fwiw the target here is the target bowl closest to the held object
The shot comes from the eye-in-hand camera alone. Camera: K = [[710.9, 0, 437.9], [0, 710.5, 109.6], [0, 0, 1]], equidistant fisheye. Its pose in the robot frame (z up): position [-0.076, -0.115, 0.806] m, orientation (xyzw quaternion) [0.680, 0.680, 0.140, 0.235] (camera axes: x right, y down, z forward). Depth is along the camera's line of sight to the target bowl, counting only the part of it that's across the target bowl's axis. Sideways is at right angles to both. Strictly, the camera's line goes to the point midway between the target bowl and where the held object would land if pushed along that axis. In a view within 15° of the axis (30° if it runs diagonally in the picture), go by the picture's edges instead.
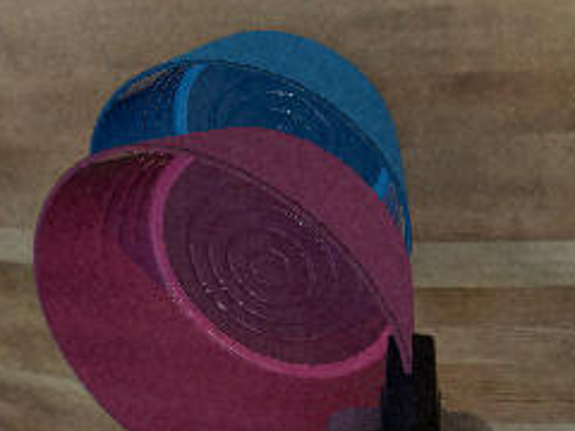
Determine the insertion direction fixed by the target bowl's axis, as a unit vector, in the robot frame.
[0.00, 0.00, -1.00]

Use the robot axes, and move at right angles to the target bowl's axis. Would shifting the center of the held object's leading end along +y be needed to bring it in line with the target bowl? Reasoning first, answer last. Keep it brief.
Move right ≈ -16.2 mm, along [0.50, 0.86, 0.00]
Move farther from the camera ≈ 2.9 mm, along [0.86, -0.50, 0.00]
y: -16.2 × 0.86 + 2.9 × -0.5 = -15.4 mm
Final answer: No

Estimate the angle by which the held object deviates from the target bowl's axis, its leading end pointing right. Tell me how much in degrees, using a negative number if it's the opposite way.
10

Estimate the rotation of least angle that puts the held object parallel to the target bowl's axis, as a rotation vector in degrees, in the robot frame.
[-5, 11, 0]

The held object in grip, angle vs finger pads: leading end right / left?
Right

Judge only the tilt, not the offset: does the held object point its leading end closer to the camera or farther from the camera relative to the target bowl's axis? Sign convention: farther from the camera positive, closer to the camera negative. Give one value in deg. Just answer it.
7
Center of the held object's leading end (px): (273, 261)
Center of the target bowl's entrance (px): (240, 217)
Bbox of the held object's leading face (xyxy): [151, 125, 413, 374]
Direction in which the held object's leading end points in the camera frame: [0.22, -0.33, 0.92]
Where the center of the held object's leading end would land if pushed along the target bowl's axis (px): (285, 234)
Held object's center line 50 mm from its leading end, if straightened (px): (220, 380)
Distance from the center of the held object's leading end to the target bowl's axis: 16.4 mm
